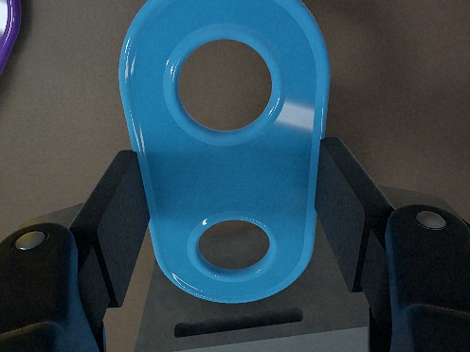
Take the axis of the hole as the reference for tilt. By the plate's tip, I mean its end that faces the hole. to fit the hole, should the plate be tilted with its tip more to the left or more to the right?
right
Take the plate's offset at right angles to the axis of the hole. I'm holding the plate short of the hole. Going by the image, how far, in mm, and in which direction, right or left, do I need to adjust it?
1.8 mm, left
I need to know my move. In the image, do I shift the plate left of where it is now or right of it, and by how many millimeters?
Left of it, 1.8 mm
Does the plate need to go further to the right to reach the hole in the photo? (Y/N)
N
